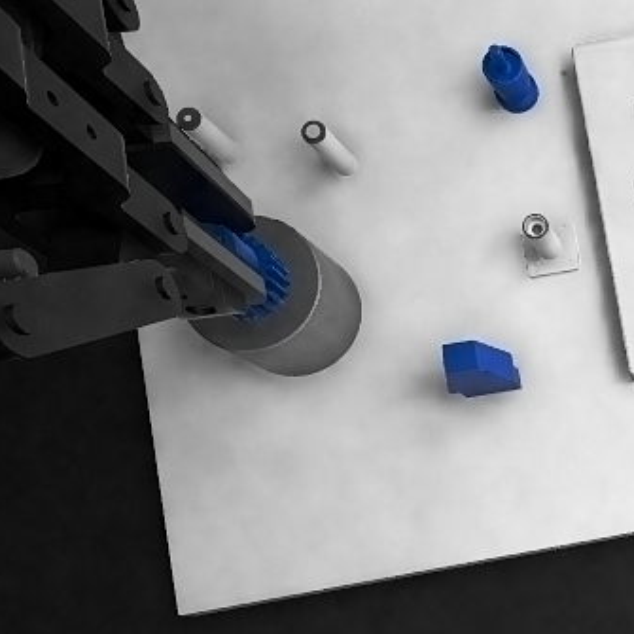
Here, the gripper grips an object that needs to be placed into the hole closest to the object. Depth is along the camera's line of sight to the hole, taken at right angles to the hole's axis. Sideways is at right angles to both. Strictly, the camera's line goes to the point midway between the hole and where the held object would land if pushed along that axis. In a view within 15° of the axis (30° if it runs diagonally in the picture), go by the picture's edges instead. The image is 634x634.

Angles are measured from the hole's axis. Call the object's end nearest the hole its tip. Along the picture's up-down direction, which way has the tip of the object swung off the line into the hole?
Downward
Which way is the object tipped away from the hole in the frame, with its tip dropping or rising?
dropping
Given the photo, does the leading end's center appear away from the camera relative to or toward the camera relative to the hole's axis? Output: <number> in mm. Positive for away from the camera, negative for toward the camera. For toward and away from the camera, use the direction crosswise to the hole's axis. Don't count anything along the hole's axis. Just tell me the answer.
-11
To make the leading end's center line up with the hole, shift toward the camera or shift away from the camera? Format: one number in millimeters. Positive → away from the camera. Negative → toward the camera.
11
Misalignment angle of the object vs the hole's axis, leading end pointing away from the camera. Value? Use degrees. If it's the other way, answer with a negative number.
4.2
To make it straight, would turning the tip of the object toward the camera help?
Yes
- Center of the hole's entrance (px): (248, 282)
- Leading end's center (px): (250, 284)
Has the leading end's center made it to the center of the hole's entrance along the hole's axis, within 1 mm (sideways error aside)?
No
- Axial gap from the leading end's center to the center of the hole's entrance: 13 mm
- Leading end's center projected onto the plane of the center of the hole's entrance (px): (278, 302)
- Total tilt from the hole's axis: 6.2°
